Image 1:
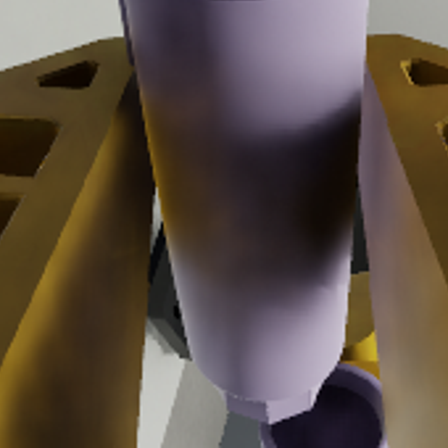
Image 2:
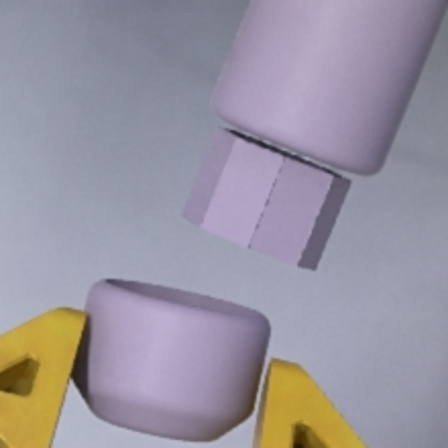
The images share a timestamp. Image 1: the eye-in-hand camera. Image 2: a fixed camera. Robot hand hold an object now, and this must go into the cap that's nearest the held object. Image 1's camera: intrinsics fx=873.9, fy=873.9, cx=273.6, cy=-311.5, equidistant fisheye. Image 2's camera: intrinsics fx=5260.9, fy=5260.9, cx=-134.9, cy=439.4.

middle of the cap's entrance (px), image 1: (328,419)
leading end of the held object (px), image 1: (268,376)
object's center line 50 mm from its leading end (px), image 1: (257,195)
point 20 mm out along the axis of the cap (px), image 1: (333,391)
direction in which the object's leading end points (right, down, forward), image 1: [0.02, 0.94, 0.35]
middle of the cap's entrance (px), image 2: (182,297)
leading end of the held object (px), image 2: (247,243)
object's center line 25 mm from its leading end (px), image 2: (329,43)
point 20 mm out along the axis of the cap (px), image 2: (220,127)
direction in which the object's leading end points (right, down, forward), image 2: [-0.37, 0.92, 0.12]
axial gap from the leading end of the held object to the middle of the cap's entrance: 7 mm
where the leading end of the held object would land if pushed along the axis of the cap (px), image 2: (234,302)
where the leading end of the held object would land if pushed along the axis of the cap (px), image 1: (269,386)

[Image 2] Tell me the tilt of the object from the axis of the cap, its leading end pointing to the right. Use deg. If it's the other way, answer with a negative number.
-10

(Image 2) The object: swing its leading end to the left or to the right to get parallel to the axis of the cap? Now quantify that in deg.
right, 10°

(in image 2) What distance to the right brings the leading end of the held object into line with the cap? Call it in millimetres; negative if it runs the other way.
-6

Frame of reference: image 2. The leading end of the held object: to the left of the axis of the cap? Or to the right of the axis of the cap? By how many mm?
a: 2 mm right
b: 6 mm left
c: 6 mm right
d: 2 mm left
c

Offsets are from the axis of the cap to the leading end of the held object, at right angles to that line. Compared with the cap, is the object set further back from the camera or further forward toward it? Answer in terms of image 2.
Further back

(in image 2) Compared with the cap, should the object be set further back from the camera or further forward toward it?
Further forward

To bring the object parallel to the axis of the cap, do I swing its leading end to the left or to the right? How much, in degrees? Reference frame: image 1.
0°

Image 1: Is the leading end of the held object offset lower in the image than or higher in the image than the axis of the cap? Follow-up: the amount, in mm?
higher, 6 mm
